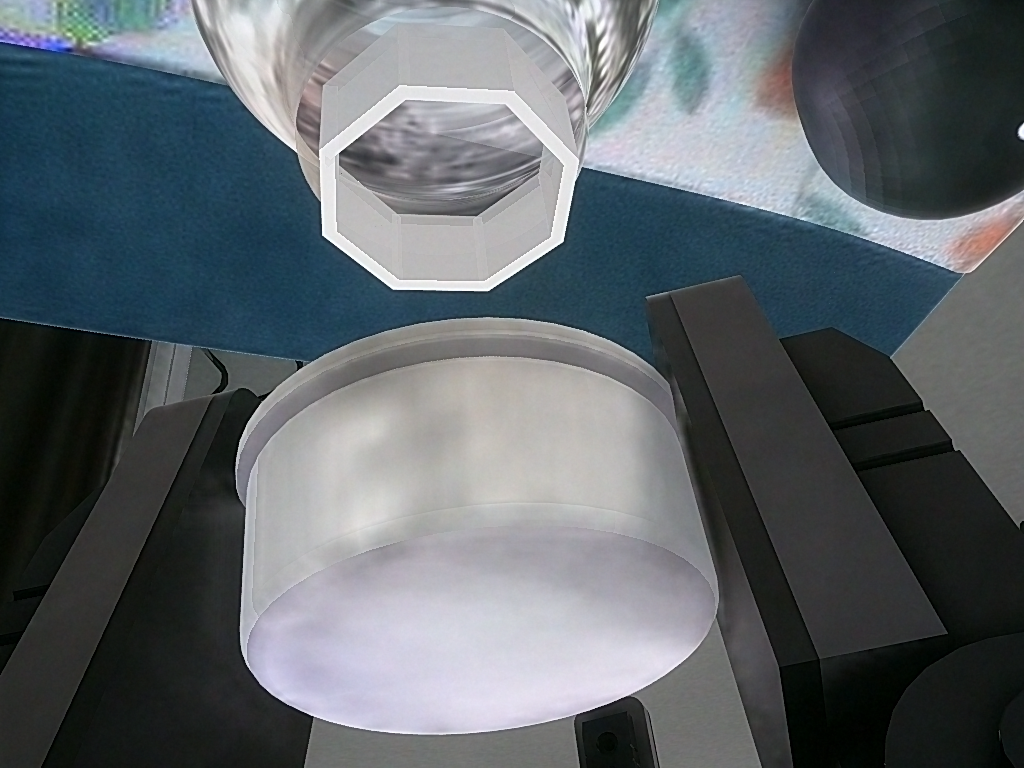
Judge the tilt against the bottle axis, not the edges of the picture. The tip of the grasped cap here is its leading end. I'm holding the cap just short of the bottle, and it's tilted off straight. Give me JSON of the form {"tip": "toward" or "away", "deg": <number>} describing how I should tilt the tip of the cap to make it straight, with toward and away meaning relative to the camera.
{"tip": "away", "deg": 3}

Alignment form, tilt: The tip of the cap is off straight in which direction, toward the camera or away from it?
The tip is off straight by 3° toward the camera.

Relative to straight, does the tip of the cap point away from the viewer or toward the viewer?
toward

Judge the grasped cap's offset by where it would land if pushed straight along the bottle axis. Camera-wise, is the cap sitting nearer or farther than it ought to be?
nearer

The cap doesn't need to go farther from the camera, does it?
Yes, it does.

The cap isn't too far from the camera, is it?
No, it isn't.
